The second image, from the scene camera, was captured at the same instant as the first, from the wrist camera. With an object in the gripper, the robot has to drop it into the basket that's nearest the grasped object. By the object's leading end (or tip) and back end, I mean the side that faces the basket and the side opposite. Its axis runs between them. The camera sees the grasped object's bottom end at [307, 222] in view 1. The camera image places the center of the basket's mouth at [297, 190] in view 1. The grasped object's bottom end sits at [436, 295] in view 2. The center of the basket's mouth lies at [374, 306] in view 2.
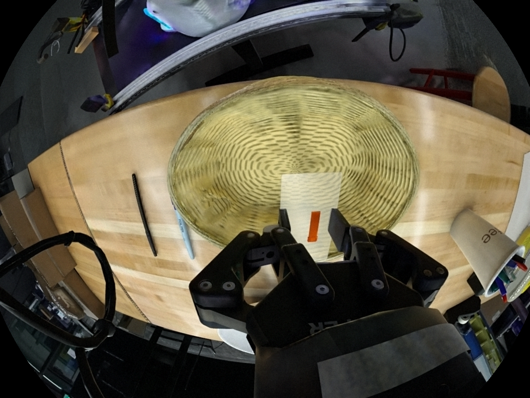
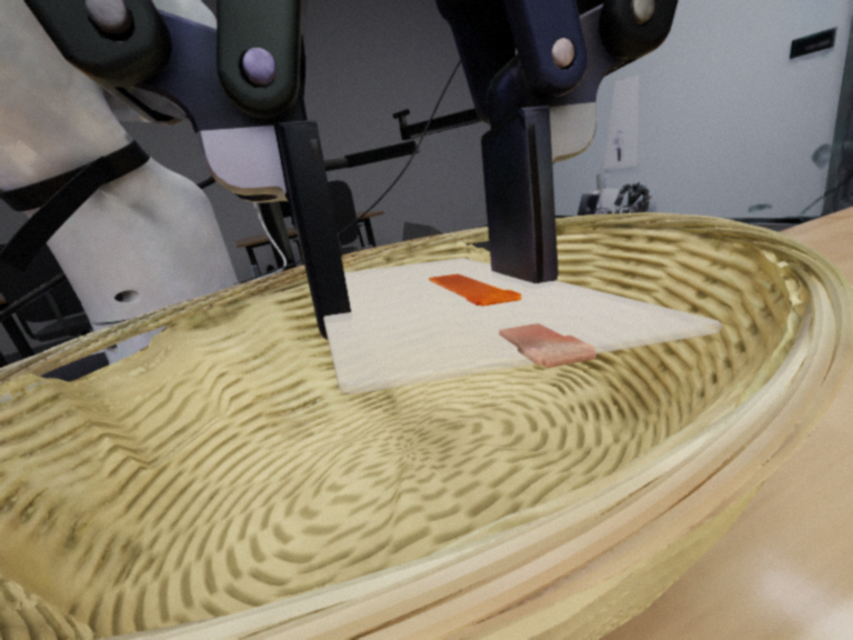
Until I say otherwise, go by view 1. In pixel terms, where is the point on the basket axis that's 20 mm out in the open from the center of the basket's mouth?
[298, 201]
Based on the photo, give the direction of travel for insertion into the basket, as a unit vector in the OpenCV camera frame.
[0.10, -0.44, 0.89]
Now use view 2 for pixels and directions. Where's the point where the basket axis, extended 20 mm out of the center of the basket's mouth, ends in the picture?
[356, 235]
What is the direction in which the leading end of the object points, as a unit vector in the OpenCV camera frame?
[0.08, 0.96, 0.27]
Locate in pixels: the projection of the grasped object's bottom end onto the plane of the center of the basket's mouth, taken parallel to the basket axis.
[441, 322]
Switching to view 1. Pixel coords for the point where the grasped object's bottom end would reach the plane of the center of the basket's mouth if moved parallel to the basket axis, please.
[307, 218]
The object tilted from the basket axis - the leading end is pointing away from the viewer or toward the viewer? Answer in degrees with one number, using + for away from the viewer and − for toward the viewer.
1
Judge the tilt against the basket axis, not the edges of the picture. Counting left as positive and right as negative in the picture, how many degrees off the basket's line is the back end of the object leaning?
-8°
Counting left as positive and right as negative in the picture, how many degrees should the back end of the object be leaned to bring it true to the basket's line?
8°
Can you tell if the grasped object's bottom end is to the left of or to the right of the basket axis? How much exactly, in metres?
right, 0.0052 m
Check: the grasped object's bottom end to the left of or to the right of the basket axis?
right
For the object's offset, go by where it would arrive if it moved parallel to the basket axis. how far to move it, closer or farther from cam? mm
closer, 28.2 mm
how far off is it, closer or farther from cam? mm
farther, 28.2 mm
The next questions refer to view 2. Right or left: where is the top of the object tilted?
right
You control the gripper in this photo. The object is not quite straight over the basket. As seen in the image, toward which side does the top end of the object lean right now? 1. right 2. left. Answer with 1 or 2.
1
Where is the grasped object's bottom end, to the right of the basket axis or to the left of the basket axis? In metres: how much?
right, 0.0154 m
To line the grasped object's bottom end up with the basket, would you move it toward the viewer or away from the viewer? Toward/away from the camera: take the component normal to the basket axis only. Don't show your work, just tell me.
away
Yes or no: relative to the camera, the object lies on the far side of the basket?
No
